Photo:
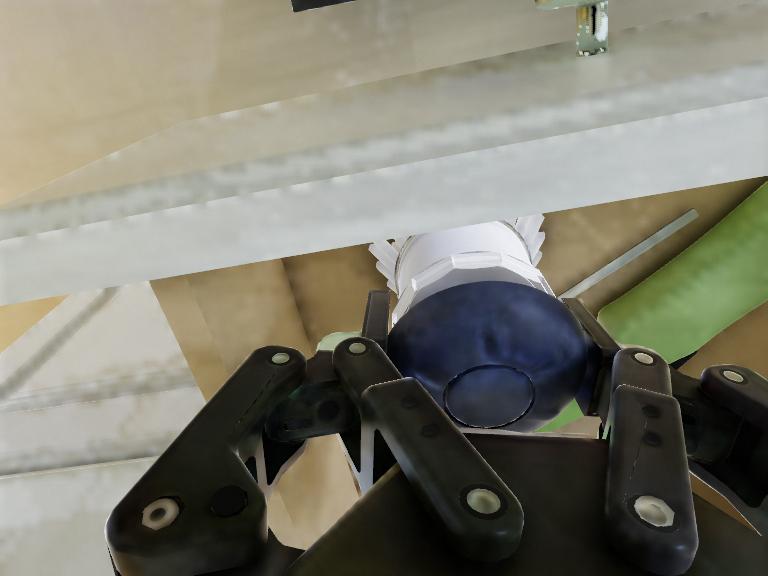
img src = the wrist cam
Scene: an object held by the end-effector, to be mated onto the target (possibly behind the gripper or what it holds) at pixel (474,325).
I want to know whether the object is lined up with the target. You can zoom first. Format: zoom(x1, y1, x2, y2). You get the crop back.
zoom(300, 180, 620, 500)
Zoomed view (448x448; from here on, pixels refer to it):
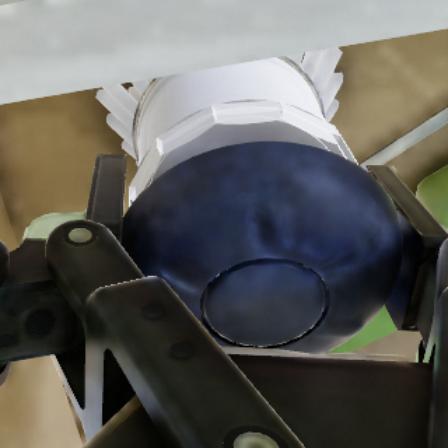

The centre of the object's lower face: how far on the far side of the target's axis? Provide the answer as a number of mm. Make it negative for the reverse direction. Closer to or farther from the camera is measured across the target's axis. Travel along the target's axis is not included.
3.4

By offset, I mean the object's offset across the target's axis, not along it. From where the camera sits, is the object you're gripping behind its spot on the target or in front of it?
Behind

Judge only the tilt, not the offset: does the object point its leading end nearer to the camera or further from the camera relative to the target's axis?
nearer

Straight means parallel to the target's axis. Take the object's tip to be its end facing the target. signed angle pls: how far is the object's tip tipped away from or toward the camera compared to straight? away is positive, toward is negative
-6°

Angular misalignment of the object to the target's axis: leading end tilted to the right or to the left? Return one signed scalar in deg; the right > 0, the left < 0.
1
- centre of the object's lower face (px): [254, 256]
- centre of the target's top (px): [244, 203]
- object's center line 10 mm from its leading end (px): [261, 292]
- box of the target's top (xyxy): [131, 100, 359, 292]
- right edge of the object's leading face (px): [400, 229]

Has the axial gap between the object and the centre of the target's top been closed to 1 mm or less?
no
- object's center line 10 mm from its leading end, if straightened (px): [261, 287]
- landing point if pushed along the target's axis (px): [245, 216]
